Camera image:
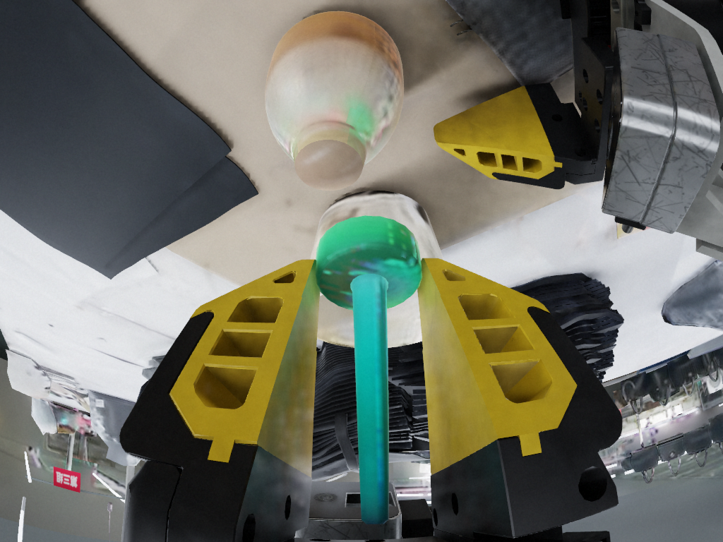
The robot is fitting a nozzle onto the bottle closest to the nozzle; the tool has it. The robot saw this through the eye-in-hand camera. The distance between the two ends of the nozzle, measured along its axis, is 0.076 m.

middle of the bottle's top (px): x=328, y=166
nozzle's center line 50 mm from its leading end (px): x=375, y=411

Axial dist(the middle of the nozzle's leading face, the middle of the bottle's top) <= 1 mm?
no
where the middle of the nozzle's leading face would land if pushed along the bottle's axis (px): x=365, y=183

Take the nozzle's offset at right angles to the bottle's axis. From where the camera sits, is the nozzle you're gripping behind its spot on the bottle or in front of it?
Behind

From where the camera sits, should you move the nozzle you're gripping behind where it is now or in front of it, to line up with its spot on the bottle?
In front

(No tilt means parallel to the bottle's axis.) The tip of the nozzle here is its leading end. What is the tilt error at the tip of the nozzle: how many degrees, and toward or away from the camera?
9° away from the camera

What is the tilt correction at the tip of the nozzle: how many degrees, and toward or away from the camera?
9° toward the camera
